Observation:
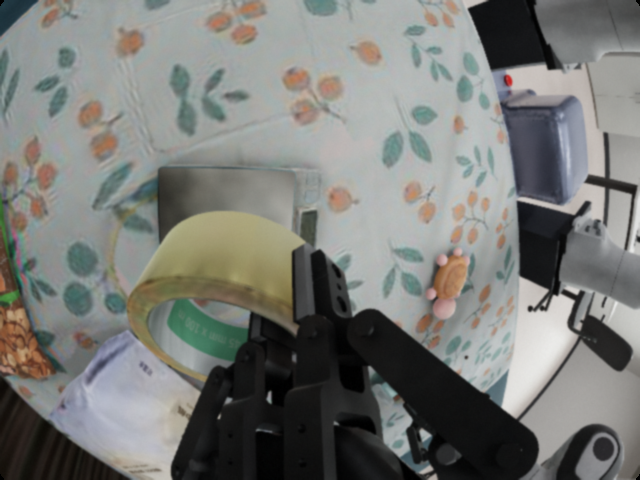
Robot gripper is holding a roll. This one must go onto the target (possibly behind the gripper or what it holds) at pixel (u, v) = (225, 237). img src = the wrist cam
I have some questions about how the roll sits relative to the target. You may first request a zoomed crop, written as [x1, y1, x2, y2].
[70, 110, 410, 450]
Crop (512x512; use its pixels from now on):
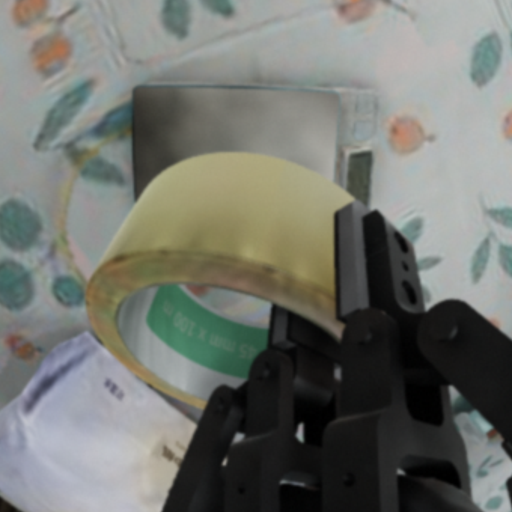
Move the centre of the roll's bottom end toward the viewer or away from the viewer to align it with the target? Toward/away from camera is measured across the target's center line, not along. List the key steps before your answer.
Leading end at [256, 265], target at [234, 191]
Gap along the axis ≈ 46.7 mm
Pushed straight on, it lands at [249, 223]
Its miss has a component of 34.1 px away from the viewer
Scale that way ≈ 2.02 px/mm
Offset = 34.1 / 2.02 = 16.9 mm
So: toward
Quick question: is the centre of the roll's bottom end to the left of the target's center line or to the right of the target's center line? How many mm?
right, 5.1 mm
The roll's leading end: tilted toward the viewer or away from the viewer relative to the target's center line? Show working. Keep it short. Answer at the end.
Leading end at [256, 265]
30 mm back along its center line: [239, 331]
If it were straight, that would be at [264, 307]
The difference has a component of 26.5 px away from the viewer
At about 2.6 px/mm, that's 26.5 / 2.6 = 10.2 mm
Its rear end leans asin(10.2 / 30) = 20° that way, so its leading end points toward the viewer
So: toward
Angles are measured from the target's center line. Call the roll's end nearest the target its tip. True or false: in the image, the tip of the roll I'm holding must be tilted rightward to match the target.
False
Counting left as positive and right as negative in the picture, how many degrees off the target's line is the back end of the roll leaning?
19°
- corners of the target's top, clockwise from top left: [131, 84], [343, 90], [330, 279], [143, 286]
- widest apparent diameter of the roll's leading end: 261 px
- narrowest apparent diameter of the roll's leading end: 178 px
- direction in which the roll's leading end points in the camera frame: [-0.01, -0.60, 0.80]
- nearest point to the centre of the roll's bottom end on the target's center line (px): [237, 225]
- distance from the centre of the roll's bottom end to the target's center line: 17.7 mm
